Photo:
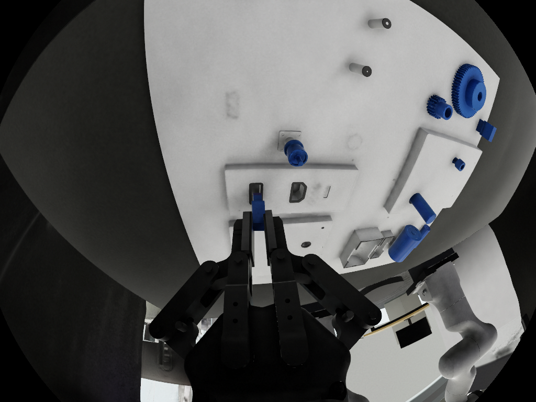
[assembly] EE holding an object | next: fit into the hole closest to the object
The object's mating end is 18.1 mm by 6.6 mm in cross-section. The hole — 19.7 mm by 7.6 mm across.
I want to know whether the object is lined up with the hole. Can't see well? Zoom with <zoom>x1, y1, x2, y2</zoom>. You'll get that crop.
<zoom>220, 150, 320, 250</zoom>
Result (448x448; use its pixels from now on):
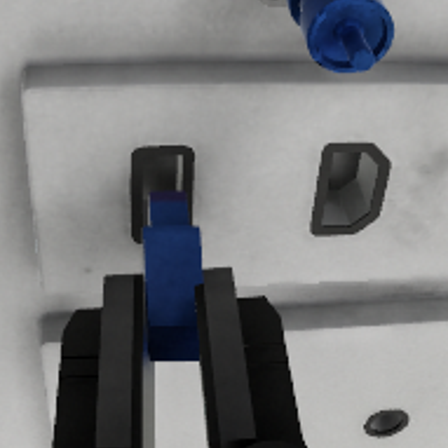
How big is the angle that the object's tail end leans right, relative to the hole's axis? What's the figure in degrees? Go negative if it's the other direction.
-1
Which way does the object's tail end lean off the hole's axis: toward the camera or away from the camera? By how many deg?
4 degrees away
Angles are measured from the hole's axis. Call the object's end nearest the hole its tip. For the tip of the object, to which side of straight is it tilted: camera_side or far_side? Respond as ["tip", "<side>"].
["tip", "camera_side"]
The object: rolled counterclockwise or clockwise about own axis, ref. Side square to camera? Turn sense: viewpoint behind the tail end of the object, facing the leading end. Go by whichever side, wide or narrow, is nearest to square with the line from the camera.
Clockwise
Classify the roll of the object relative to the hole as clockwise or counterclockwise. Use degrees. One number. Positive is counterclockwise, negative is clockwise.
-1
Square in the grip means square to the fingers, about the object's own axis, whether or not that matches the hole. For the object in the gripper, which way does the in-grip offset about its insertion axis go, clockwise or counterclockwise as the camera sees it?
clockwise
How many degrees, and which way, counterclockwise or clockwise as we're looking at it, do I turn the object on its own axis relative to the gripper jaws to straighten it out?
6 degrees counterclockwise
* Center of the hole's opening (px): (162,196)
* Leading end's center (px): (165,225)
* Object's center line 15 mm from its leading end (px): (170,288)
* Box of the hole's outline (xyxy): [142, 155, 183, 235]
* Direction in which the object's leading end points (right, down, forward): [-0.09, -0.72, 0.69]
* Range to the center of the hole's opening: 17.0 cm
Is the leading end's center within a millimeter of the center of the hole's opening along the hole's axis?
No
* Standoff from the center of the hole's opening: 8 mm
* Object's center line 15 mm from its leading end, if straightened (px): (172,284)
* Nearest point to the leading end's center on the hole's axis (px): (165,226)
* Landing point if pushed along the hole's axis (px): (162,196)
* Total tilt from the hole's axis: 4 degrees
